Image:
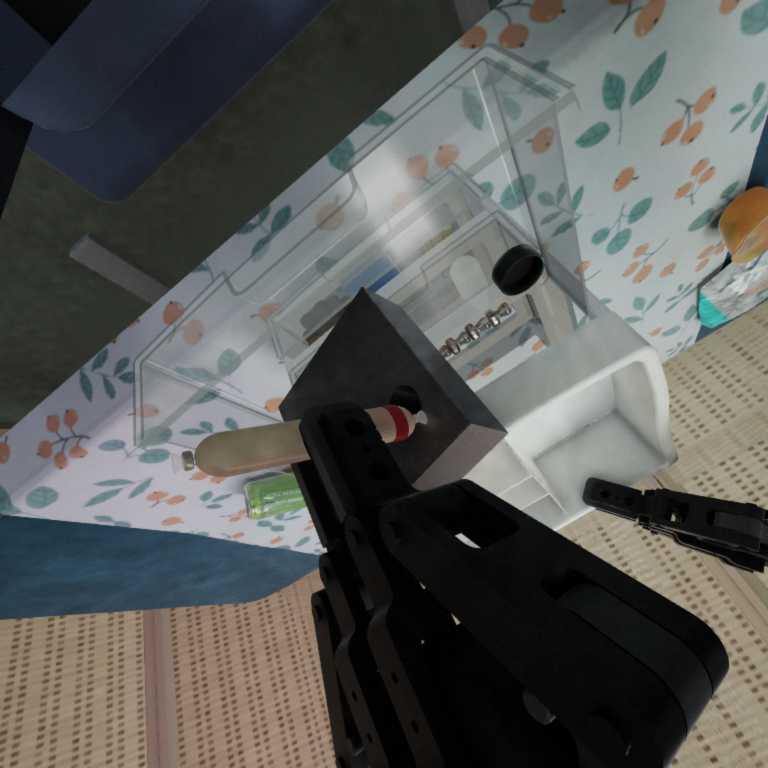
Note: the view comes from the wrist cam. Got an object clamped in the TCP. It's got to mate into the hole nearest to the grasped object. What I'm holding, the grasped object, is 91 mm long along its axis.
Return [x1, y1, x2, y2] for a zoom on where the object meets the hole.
[350, 360, 500, 510]
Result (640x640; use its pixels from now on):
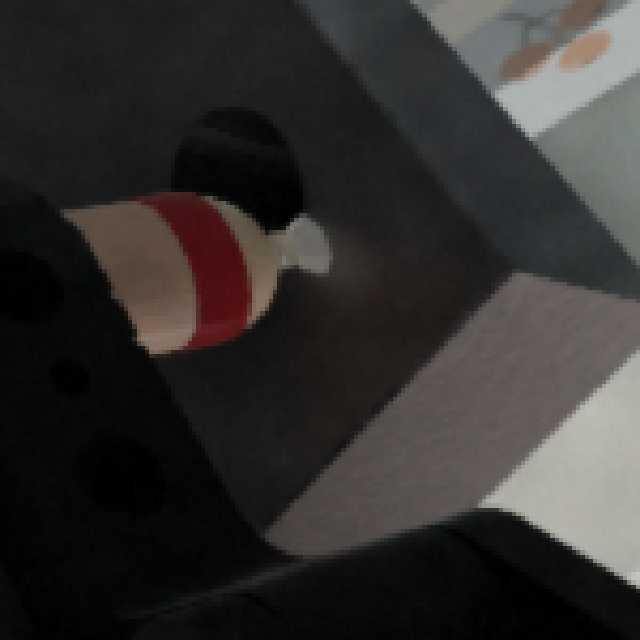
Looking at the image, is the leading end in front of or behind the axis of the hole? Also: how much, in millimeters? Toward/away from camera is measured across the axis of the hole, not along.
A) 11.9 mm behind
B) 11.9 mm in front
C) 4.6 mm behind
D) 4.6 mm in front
B
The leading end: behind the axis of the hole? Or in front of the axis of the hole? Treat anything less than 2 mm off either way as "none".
in front
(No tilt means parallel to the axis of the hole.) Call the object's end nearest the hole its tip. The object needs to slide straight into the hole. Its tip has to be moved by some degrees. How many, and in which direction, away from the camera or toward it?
9 degrees, away from the camera.
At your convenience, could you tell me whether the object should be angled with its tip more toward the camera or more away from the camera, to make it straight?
Away
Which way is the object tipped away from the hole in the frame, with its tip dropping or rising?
rising
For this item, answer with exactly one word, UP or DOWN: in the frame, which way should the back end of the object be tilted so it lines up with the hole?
UP
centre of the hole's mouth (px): (234, 194)
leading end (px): (311, 243)
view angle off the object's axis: 51°
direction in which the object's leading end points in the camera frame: [0.82, -0.09, 0.56]
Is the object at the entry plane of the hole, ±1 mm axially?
yes
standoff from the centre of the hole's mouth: 1.0 mm
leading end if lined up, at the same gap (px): (228, 192)
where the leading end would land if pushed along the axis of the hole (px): (317, 245)
